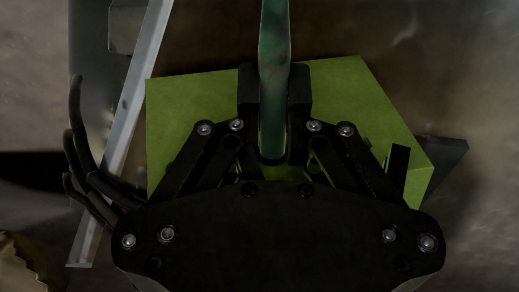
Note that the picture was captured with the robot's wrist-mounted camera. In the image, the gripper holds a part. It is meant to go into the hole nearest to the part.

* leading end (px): x=272, y=153
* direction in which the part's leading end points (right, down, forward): [0.00, 0.78, 0.62]
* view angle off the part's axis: 50.6°

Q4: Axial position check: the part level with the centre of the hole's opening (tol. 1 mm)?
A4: yes
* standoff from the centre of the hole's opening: 1 mm
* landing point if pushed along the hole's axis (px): x=272, y=154

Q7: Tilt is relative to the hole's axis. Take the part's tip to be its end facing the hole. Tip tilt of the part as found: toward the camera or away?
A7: As found, the tip is tilted 5.1° toward the camera.

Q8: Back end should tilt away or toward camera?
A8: toward

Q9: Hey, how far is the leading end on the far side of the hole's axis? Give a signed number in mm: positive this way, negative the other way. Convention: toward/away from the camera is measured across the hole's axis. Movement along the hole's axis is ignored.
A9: 1

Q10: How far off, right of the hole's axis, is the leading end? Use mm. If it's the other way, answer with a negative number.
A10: 0
